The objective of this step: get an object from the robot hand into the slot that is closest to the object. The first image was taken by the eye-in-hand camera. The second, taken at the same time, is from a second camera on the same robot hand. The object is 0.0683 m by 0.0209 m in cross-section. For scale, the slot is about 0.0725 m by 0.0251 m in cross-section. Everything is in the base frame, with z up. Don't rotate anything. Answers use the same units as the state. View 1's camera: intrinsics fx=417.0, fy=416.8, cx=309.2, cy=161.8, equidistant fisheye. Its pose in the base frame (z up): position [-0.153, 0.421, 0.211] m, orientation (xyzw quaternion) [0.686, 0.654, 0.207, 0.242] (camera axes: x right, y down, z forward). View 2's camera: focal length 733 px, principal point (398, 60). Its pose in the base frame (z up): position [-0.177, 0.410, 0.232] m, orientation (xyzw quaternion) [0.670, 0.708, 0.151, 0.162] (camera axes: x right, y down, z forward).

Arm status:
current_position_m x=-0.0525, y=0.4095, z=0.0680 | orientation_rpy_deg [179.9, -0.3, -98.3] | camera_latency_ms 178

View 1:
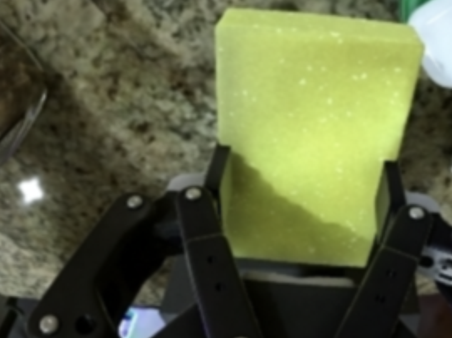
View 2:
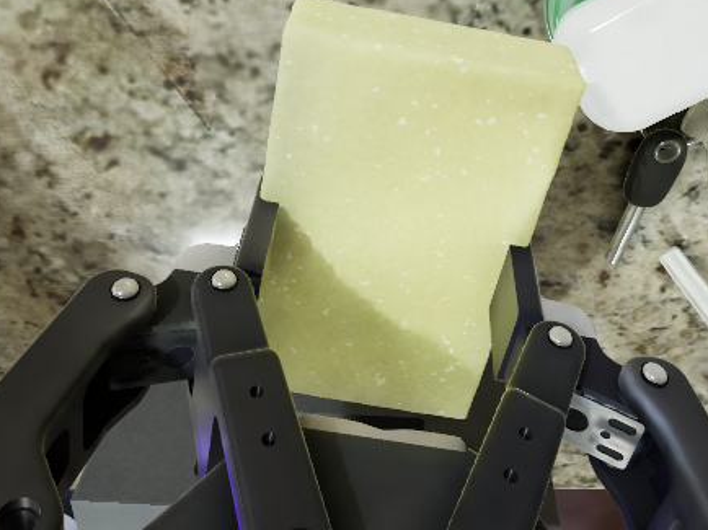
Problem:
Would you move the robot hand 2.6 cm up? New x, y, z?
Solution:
x=-0.0525, y=0.4095, z=0.0940

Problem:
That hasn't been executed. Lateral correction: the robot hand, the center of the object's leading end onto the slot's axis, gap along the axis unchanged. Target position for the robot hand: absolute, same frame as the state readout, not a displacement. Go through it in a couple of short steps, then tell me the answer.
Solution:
Now at x=-0.0525, y=0.4095, z=0.0680
Move by x=0.0003, y=-0.0132, z=-0.0035
x: -0.0525 + 0.0003 = -0.0522
y: 0.4095 - 0.0132 = 0.3963
z: 0.0680 - 0.0035 = 0.0645
So: x=-0.0522, y=0.3963, z=0.0645
